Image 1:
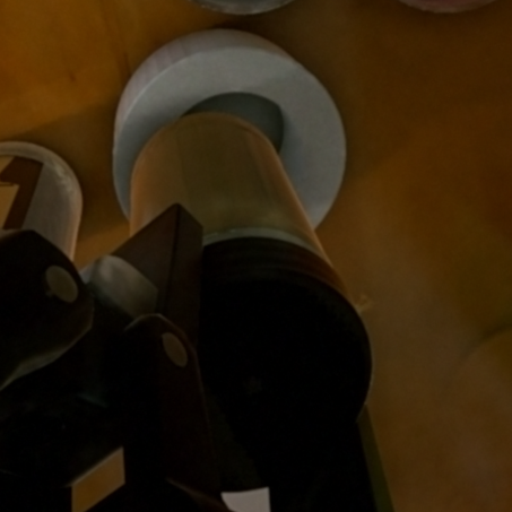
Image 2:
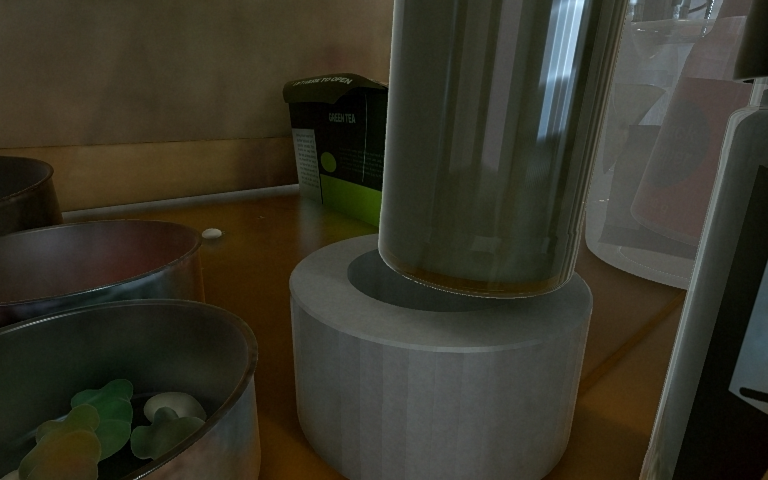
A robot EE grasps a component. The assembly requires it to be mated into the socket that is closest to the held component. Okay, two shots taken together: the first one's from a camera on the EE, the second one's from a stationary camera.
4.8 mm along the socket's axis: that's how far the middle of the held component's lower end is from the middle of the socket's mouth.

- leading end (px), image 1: (207, 180)
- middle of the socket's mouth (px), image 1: (234, 162)
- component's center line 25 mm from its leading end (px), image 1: (215, 218)
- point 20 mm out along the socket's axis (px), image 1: (244, 186)
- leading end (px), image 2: (470, 261)
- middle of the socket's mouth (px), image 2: (435, 270)
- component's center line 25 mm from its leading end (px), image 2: (485, 152)
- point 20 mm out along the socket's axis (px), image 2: (439, 191)
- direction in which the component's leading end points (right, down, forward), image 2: [-0.06, 0.95, 0.30]
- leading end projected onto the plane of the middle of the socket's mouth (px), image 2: (469, 280)
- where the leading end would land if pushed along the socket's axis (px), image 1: (205, 174)
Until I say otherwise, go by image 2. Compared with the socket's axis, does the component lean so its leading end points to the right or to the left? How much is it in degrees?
2.9° left
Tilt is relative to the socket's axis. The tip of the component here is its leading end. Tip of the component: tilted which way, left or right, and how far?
2.9° to the left
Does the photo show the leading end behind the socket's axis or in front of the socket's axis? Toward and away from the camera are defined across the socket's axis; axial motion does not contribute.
in front
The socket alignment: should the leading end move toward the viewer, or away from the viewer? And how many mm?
5 mm away
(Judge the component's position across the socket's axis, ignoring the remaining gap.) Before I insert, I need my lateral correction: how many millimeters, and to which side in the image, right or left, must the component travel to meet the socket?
8 mm, left
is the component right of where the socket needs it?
yes
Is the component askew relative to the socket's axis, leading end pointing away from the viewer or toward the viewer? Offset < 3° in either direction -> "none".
none
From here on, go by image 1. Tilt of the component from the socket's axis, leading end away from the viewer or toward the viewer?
toward
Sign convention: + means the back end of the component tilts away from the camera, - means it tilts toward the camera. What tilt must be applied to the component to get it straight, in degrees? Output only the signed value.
-2.1
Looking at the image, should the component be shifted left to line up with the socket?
No
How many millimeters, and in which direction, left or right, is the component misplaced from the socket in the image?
9 mm, left
